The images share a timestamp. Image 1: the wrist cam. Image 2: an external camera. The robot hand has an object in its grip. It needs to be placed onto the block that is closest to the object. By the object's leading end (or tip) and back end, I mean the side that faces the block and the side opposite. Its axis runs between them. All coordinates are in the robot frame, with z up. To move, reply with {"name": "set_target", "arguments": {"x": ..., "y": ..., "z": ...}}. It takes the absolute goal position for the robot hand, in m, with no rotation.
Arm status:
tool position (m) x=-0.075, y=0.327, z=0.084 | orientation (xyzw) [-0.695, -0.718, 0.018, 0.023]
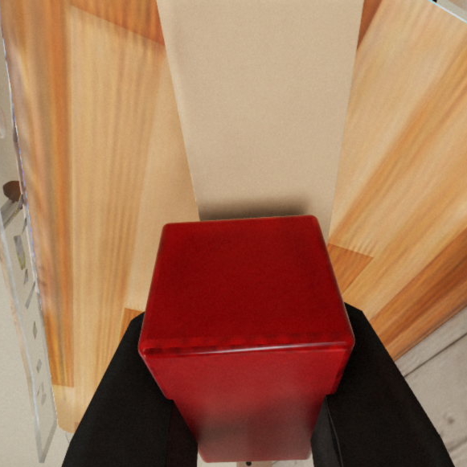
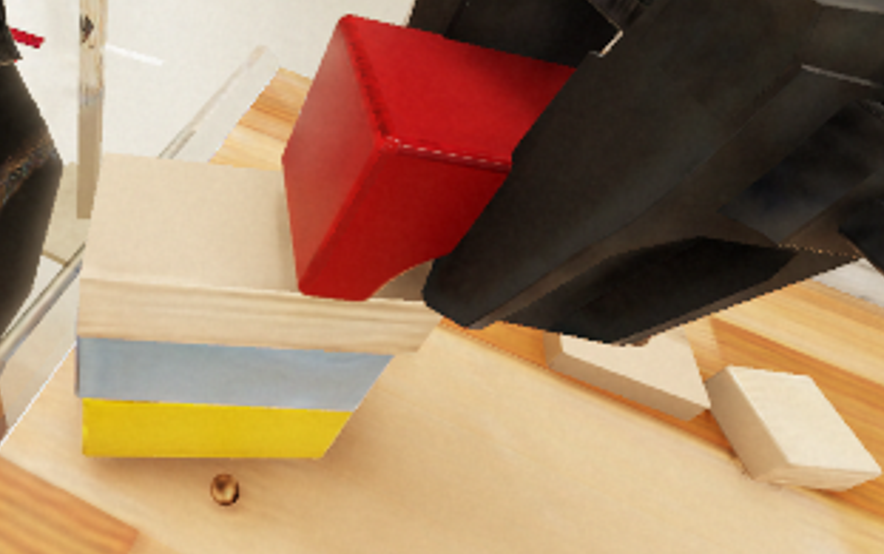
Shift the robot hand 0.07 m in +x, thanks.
{"name": "set_target", "arguments": {"x": -0.005, "y": 0.327, "z": 0.084}}
